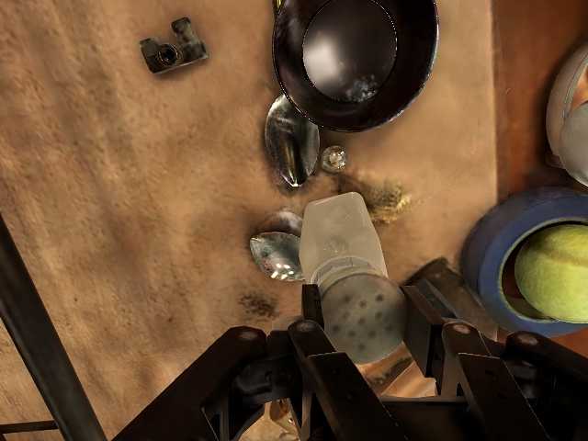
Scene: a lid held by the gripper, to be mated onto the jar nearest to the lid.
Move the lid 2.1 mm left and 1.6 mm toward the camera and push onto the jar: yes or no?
No. Tilt the lid's rear end 7.5° left and 15.2° away from the camera, pivoting on its leading end. Then make that move, and slide it straight on.
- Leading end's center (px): (355, 308)
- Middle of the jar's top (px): (348, 297)
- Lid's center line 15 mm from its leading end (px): (361, 319)
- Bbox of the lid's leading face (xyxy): [311, 265, 398, 350]
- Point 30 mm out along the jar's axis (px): (355, 338)
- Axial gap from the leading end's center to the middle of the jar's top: 7.0 mm
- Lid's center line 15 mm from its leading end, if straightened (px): (358, 328)
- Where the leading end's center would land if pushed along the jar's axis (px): (353, 299)
